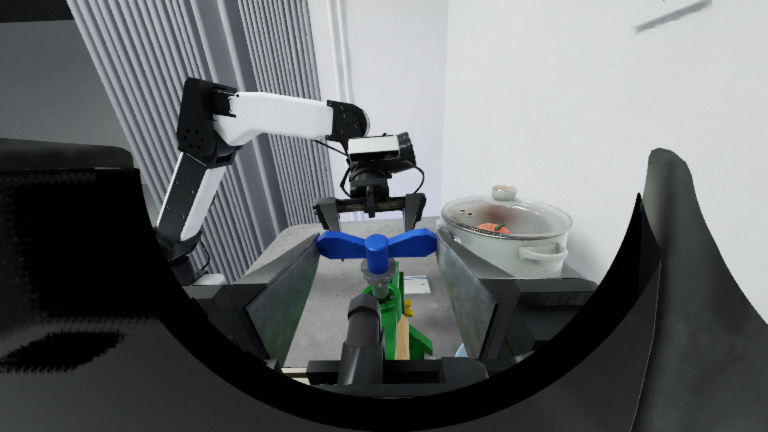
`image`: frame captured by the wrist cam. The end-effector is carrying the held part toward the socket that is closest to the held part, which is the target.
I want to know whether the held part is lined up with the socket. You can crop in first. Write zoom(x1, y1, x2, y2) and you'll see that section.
zoom(340, 230, 440, 330)
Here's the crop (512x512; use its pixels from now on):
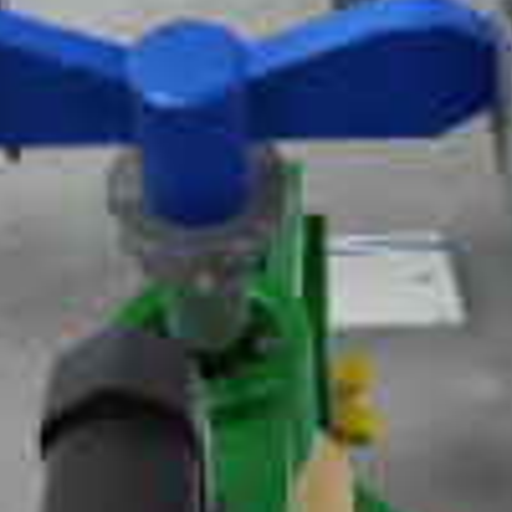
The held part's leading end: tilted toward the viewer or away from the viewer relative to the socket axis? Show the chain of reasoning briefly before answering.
If it were straight, the held part would be seen about 50° from end-on
It's seen about 35° from end-on
Its upper end leans 50 - 35 = 15° toward the viewer, so its leading end points away from the viewer
So: Away
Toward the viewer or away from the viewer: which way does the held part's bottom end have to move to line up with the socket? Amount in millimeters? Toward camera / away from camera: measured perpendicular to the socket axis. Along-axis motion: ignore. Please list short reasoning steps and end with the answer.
Leading end at (208,321), socket at (209,327)
Gap along the axis ≈ 2.7 mm
Pushed straight in, it lands at (209,336)
Its miss has a component of 9.3 px toward the viewer
Scale that way ≈ 4.66 px/mm
Offset = 9.3 / 4.66 = 2.0 mm
So: Away, 2.0 mm
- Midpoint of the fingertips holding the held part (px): (191,39)
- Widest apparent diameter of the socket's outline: 137 px
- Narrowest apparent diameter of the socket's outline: 92 px
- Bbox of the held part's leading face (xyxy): [167, 286, 249, 358]
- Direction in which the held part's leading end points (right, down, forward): [0.04, 0.80, 0.60]
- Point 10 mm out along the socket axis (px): (205,271)
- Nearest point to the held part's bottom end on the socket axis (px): (208,312)
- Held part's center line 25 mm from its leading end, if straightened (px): (198,175)
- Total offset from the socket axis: 2.0 mm
